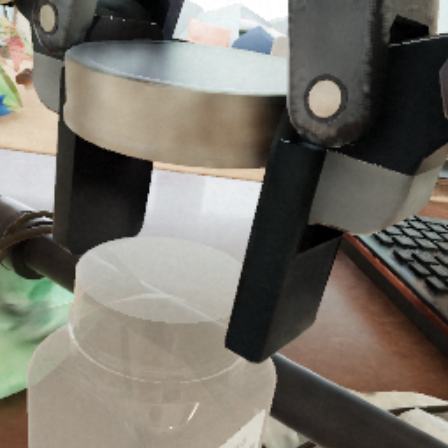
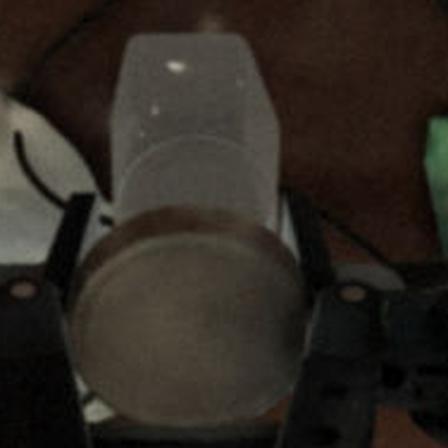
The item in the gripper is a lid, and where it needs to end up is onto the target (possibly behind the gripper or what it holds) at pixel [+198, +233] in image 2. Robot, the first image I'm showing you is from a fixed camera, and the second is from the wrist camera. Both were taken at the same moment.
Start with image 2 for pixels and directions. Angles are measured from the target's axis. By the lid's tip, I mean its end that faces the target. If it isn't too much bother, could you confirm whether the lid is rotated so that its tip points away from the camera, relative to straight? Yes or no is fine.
Yes

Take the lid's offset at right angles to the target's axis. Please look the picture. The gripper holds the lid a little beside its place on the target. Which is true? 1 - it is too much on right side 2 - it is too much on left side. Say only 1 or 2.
2
